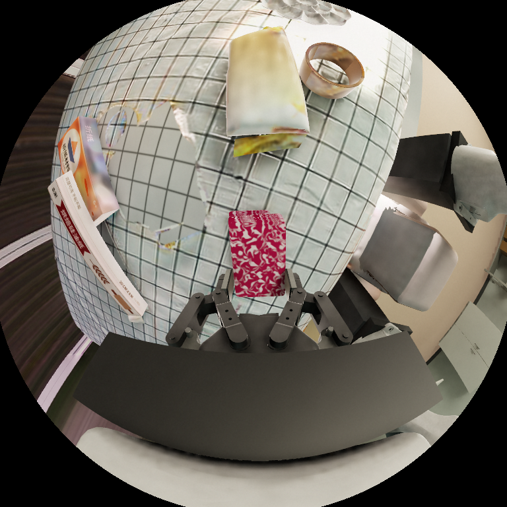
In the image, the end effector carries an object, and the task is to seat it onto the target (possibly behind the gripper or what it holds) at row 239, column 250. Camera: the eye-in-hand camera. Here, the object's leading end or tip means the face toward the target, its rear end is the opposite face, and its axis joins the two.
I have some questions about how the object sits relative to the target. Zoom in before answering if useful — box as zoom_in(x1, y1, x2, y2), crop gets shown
zoom_in(180, 170, 320, 310)
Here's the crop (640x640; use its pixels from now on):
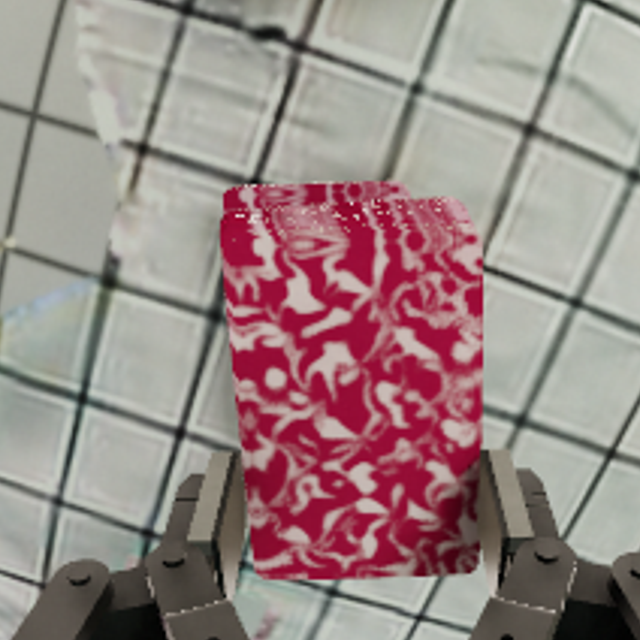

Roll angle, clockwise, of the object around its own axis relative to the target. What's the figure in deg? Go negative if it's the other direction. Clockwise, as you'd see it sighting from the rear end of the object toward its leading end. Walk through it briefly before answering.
Across its leading end, its midline runs from (235, 391) to (472, 378)
Matched to the target, that would run from (235, 388) to (472, 380)
So it's rolled about 1° counterclockwise
Answer: -1

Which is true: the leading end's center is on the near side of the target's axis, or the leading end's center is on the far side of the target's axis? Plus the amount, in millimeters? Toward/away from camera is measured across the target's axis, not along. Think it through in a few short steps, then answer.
Leading end at (353, 384), target at (319, 315)
Gap along the axis ≈ 73.2 mm
Pushed straight on, it lands at (357, 293)
Its miss has a component of 26.4 px to the near side
Scale that way ≈ 2.9 px/mm
Offset = 26.4 / 2.9 = 9.1 mm
Answer: 9.1 mm to the near side

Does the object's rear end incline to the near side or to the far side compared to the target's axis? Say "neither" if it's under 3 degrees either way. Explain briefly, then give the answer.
If it were straight, the object would be seen about 24° from end-on
It's seen about 17° from end-on
Its rear end leans 24 - 17 = 7° to the near side, so its leading end points to the far side
Answer: near side
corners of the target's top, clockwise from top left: (220, 187), (405, 179), (410, 433), (244, 437)
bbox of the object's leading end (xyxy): [218, 196, 473, 550]
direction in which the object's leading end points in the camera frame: [0.03, -0.28, 0.96]
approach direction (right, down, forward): [0.04, -0.40, 0.92]
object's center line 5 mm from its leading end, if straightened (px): (353, 393)
